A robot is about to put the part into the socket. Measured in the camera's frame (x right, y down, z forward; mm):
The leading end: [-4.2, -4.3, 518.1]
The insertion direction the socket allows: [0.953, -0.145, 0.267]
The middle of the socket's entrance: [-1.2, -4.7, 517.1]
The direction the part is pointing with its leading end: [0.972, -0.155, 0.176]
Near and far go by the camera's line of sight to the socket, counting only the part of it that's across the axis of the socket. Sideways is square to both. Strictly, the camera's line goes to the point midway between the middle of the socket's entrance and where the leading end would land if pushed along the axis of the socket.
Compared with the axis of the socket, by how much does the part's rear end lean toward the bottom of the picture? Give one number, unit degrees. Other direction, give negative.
0
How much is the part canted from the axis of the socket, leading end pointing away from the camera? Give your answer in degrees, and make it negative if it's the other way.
-5
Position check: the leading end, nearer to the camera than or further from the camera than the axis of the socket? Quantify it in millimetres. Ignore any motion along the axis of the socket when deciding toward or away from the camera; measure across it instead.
1.8 mm further
